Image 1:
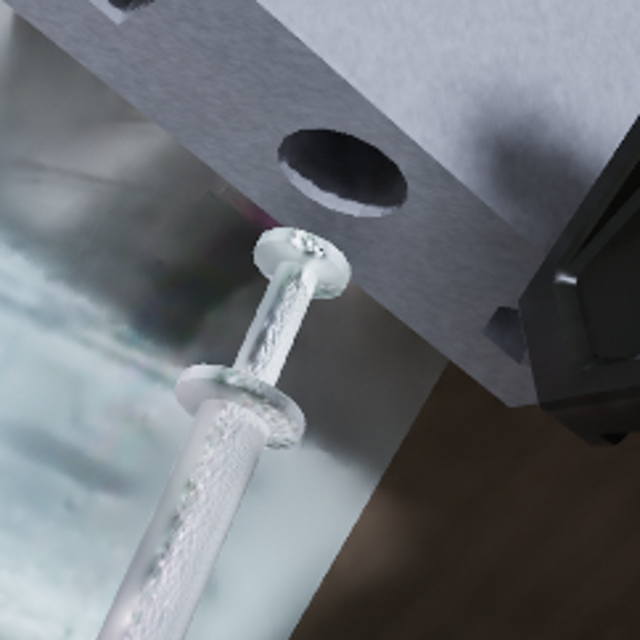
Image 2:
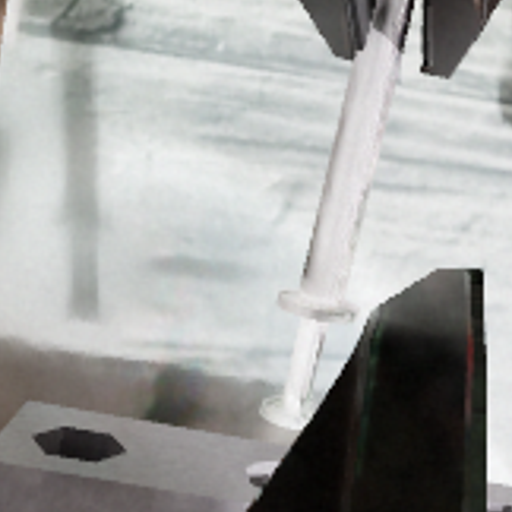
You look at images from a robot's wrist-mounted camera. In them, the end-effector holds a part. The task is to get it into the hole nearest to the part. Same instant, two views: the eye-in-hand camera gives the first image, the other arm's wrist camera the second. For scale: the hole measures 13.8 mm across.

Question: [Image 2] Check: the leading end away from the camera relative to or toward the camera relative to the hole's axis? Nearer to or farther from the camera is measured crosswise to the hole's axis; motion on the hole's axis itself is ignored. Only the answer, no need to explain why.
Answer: away

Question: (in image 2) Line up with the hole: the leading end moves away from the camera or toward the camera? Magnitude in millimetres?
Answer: toward, 3 mm

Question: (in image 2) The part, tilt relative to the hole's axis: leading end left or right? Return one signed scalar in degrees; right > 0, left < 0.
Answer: 0

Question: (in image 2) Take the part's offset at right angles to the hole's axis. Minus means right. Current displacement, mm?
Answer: 2 mm

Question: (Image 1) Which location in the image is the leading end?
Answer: (304, 258)

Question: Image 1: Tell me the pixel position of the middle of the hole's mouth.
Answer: (342, 174)

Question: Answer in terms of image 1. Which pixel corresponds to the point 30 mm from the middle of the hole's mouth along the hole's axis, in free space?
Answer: (232, 427)

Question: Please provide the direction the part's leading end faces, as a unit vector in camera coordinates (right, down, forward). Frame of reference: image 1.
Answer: [0.36, -0.83, 0.43]

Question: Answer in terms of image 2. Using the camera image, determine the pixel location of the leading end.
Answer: (292, 417)

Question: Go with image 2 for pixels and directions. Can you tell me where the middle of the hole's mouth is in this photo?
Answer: (290, 479)

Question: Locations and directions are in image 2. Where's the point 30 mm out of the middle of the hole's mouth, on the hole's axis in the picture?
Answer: (335, 290)

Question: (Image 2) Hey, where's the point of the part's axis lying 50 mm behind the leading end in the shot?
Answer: (367, 104)

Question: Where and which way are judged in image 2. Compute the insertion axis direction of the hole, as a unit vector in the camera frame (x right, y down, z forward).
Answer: [-0.24, 0.97, 0.06]

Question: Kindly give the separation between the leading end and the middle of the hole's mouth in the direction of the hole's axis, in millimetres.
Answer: 8 mm

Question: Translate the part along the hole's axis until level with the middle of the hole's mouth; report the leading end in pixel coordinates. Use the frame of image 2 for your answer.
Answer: (279, 469)

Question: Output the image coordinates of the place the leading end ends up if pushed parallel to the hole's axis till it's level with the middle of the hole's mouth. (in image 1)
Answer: (333, 192)

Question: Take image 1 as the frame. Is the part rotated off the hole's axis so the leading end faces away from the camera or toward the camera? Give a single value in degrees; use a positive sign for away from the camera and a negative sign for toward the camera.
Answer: 1
